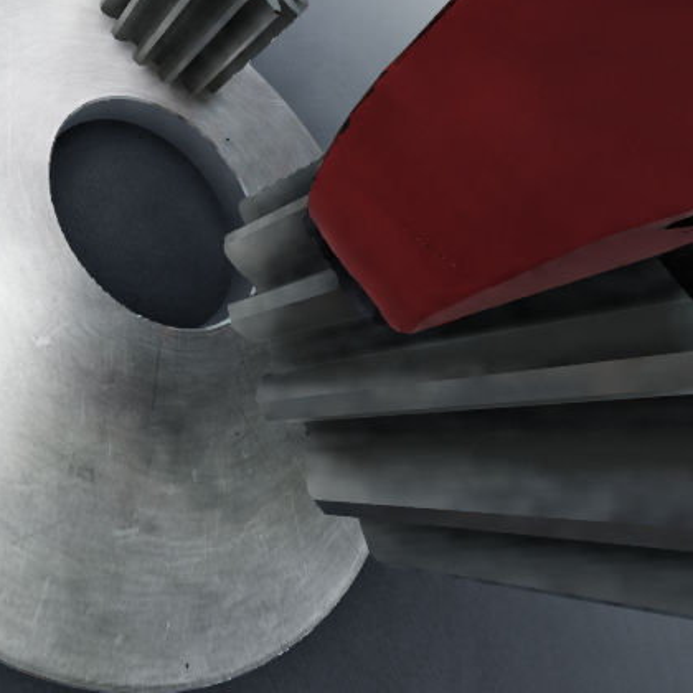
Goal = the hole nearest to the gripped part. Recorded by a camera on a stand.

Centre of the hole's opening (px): (166, 200)
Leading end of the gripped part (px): (340, 344)
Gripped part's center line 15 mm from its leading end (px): (499, 312)
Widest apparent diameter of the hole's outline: 258 px
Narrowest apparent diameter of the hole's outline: 177 px
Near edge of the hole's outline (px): (62, 228)
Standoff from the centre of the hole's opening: 23.5 mm
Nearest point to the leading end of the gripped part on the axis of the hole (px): (261, 132)
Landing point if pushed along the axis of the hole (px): (207, 365)
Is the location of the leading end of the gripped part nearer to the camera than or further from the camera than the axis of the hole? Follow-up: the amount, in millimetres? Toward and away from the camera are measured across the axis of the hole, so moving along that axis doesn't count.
9.7 mm nearer
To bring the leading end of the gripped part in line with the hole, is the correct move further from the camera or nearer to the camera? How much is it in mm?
9.7 mm further
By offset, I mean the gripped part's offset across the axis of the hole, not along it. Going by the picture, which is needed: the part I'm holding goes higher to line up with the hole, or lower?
higher
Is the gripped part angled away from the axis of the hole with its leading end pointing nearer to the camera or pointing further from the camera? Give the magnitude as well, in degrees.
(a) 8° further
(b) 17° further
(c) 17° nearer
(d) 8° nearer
d
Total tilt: 8°
